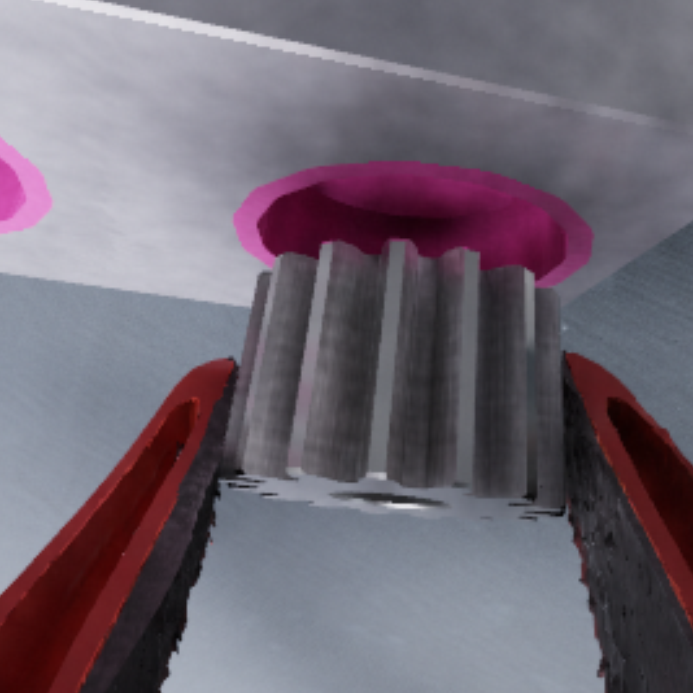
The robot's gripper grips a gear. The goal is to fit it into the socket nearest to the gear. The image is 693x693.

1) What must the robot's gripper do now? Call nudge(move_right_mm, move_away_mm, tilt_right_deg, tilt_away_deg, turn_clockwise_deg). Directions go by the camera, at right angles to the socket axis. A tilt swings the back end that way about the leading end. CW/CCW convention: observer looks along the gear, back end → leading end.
nudge(0.1, 0.2, 1, 1, 0)

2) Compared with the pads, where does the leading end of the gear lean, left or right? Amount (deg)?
2° right

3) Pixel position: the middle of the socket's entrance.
[411, 247]

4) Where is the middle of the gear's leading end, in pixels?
[407, 298]

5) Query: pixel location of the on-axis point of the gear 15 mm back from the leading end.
[398, 410]

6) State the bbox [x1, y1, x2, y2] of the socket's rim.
[258, 175, 567, 298]

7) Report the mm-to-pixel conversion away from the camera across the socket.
2.6

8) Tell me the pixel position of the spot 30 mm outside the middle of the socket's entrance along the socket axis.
[397, 470]

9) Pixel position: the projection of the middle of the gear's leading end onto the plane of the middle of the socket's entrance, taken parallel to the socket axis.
[411, 247]
